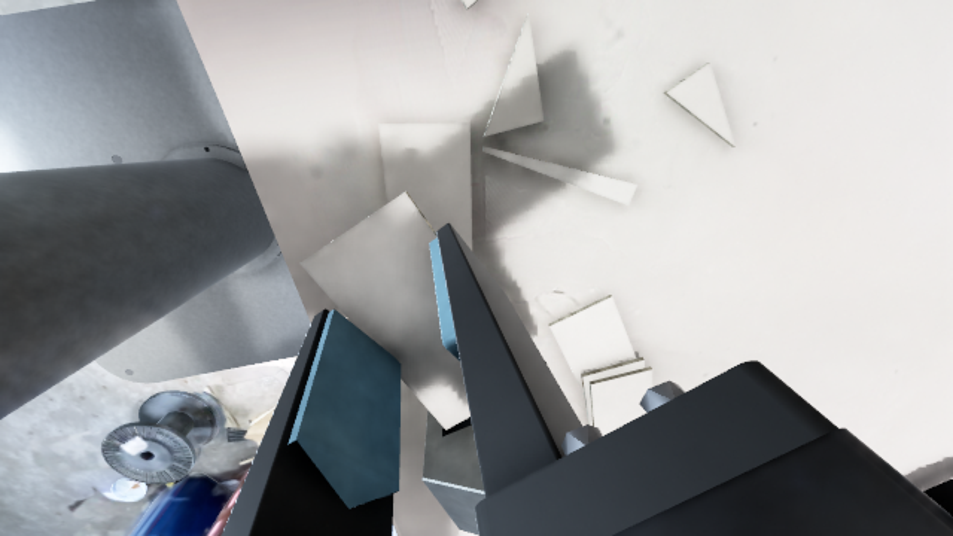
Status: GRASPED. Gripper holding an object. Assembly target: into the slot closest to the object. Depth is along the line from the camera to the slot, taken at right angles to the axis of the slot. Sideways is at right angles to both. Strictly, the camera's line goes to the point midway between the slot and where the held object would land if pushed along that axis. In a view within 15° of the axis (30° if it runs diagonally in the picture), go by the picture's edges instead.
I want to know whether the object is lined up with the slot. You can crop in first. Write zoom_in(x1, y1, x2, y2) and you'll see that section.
zoom_in(300, 90, 710, 500)
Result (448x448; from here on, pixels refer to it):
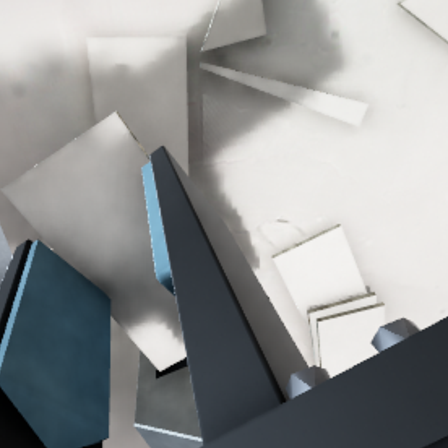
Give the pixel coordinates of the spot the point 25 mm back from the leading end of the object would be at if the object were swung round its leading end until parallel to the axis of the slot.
x=173, y=281
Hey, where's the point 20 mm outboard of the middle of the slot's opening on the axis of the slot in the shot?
x=181, y=309
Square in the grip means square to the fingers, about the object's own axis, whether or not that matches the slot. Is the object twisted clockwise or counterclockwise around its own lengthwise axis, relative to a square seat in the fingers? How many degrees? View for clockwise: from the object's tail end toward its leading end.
1 degree counterclockwise
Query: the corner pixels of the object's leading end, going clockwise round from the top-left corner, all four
x=160, y=366, x=257, y=311, x=259, y=316, x=159, y=371
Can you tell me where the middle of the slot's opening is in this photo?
x=207, y=353
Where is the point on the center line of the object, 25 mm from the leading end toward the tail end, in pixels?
x=162, y=284
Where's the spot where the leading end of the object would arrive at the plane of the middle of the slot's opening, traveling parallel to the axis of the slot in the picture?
x=216, y=357
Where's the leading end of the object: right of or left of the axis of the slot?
right
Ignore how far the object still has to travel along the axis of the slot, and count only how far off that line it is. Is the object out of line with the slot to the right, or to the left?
right
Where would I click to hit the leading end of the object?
x=208, y=342
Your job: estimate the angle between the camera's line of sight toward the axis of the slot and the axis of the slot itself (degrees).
47
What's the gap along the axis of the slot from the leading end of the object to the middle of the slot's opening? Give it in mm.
7.0 mm
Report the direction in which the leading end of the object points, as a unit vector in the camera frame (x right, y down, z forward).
[0.54, 0.79, 0.30]
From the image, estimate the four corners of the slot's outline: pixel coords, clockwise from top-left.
x=155, y=370, x=258, y=329, x=261, y=336, x=155, y=378
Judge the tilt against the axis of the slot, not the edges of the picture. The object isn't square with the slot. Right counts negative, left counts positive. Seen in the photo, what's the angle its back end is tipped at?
7°
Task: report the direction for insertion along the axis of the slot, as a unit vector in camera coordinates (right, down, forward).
[0.41, 0.84, 0.36]
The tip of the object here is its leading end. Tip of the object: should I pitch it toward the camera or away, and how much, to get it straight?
Away, 5°
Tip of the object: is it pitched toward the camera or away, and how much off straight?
Toward, 5°
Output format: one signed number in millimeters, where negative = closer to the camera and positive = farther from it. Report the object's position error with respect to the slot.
-3.6
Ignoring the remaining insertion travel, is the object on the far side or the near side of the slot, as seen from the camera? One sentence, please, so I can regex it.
It is on the near side.
